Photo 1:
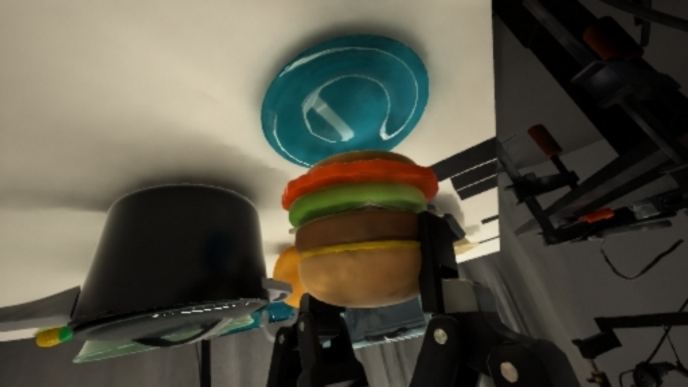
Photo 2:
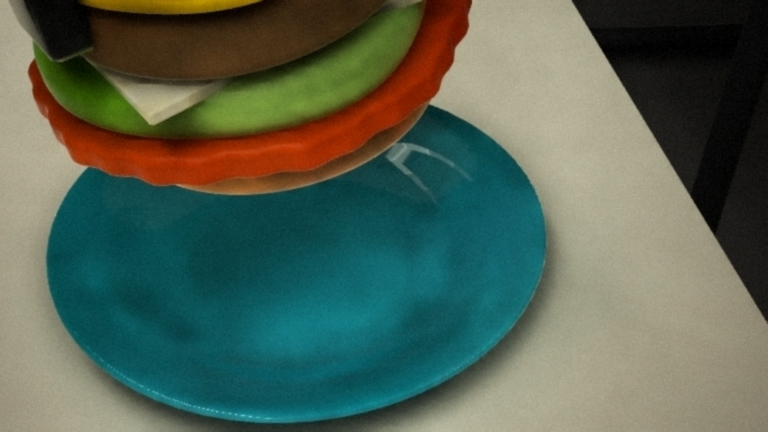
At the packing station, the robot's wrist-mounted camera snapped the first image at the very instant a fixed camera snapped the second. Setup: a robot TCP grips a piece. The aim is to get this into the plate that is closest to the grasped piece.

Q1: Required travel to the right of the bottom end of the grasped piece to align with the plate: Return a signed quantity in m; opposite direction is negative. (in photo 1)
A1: +0.001
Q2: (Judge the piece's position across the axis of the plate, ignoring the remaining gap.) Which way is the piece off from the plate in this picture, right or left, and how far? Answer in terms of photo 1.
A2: Left, 1 mm
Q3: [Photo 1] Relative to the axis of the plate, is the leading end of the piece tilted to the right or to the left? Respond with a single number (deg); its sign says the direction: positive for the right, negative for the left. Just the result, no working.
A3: +10
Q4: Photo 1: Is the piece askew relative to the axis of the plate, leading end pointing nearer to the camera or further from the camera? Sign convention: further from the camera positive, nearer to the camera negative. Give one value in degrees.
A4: -5
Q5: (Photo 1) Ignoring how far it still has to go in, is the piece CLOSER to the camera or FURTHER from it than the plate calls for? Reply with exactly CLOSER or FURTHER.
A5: FURTHER
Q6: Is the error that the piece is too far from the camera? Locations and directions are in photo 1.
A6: Yes
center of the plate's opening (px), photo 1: (347, 125)
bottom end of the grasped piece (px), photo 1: (361, 174)
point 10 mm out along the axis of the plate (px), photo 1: (351, 138)
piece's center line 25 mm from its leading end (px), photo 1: (365, 219)
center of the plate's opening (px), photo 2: (291, 238)
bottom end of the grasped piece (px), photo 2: (279, 92)
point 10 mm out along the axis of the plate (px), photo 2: (290, 198)
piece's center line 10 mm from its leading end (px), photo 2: (267, 48)
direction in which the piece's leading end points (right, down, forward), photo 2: [0.18, 0.73, 0.66]
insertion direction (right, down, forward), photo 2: [0.00, 0.79, 0.62]
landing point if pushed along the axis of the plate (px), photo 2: (286, 241)
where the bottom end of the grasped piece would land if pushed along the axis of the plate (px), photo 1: (346, 126)
